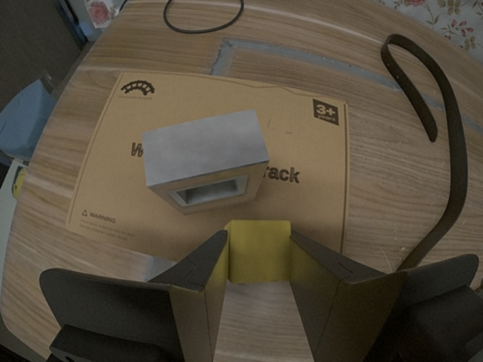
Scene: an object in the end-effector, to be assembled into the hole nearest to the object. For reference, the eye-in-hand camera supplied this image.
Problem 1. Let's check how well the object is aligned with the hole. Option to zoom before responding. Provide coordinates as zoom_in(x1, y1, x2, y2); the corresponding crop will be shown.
zoom_in(150, 100, 360, 310)
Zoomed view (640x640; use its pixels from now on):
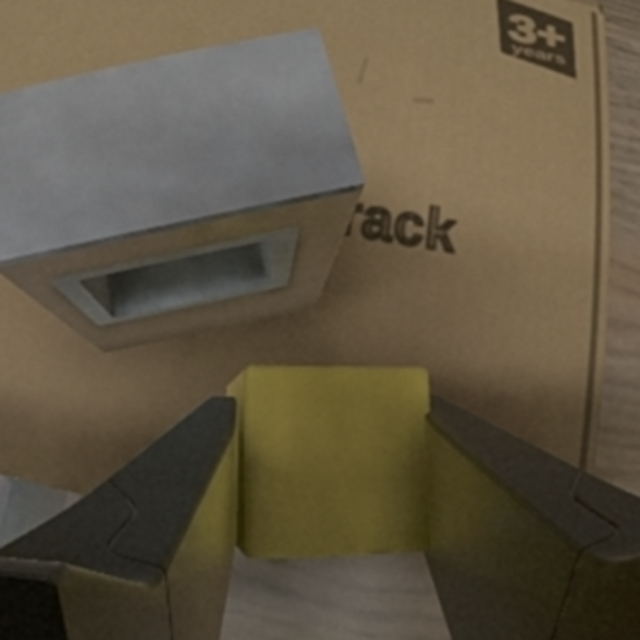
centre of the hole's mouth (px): (184, 283)
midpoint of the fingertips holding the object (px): (308, 430)
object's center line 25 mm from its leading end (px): (320, 543)
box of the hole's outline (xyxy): [77, 238, 274, 318]
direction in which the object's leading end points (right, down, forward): [0.00, -0.96, 0.28]
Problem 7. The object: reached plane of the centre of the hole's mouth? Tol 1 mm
no
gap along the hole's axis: 18.3 mm
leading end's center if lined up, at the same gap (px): (209, 401)
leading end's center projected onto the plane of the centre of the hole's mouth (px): (290, 260)
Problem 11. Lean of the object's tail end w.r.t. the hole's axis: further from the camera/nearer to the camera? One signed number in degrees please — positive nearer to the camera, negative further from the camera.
1
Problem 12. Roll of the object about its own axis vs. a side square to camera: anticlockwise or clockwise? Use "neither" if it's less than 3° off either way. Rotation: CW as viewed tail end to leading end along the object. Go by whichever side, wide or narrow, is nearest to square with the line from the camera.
clockwise
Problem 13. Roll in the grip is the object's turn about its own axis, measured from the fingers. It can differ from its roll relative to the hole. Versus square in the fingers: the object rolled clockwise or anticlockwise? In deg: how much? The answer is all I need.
clockwise, 8°
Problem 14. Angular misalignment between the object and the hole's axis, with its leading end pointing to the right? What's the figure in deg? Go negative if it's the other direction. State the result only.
13
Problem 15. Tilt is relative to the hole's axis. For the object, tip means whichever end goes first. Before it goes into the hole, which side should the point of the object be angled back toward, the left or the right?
It should be angled back toward the left.
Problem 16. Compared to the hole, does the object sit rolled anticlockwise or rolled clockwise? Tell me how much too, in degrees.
clockwise, 7°
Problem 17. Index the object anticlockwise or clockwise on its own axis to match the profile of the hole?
anticlockwise
